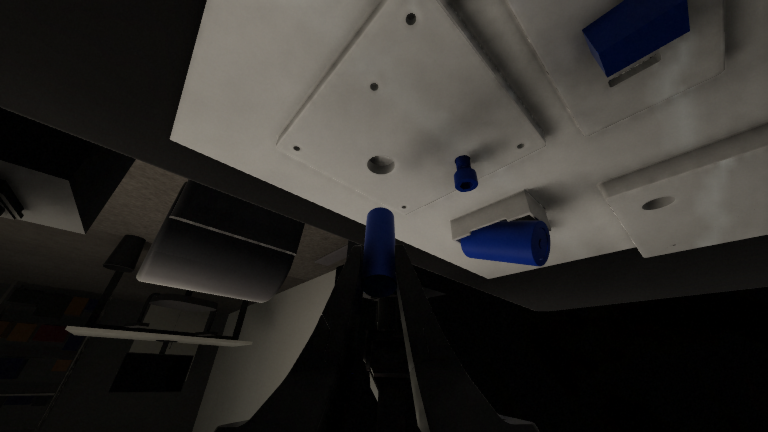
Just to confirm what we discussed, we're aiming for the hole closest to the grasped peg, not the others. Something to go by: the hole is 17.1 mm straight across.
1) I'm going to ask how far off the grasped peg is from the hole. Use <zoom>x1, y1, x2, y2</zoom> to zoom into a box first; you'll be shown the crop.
<zoom>250, 90, 490, 330</zoom>
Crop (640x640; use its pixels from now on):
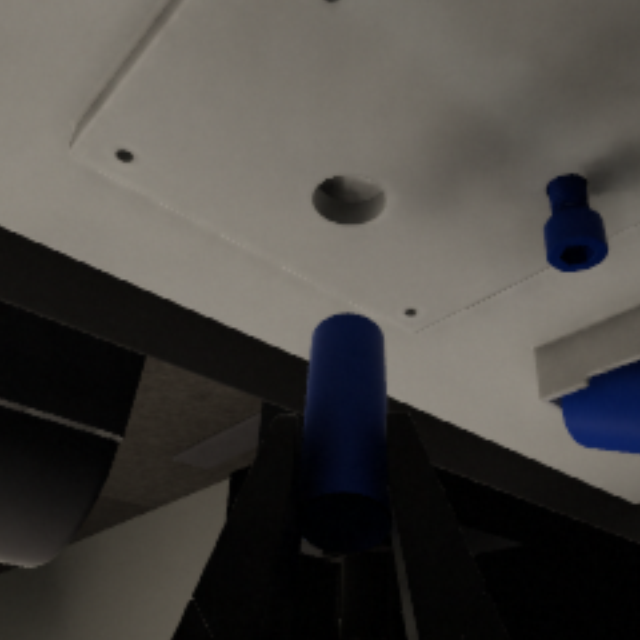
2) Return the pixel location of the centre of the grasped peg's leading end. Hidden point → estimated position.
[347, 341]
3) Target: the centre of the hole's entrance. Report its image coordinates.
[349, 201]
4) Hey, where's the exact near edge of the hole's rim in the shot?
[350, 175]
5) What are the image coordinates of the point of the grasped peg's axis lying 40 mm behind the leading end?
[344, 483]
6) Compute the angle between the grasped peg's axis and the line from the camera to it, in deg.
39 degrees
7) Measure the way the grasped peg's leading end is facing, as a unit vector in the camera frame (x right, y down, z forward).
[0.00, -0.62, 0.79]
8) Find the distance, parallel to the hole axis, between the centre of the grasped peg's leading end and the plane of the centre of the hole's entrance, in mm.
33.4 mm
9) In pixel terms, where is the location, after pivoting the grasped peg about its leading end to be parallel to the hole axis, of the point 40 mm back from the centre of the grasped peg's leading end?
[340, 522]
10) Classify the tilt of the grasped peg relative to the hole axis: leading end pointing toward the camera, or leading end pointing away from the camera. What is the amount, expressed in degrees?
Away, 22 degrees
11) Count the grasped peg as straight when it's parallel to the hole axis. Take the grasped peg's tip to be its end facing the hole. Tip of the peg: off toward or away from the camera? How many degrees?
Away, 22°
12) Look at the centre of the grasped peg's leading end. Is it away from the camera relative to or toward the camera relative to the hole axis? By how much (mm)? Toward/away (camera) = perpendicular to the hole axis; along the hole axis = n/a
Away, 7.7 mm
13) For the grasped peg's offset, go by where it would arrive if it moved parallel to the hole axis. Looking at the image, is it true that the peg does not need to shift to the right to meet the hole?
Yes
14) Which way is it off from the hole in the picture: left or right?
Right
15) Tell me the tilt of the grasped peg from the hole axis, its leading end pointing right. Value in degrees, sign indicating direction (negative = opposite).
-1
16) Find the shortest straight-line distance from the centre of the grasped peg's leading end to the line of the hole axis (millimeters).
7.8 mm
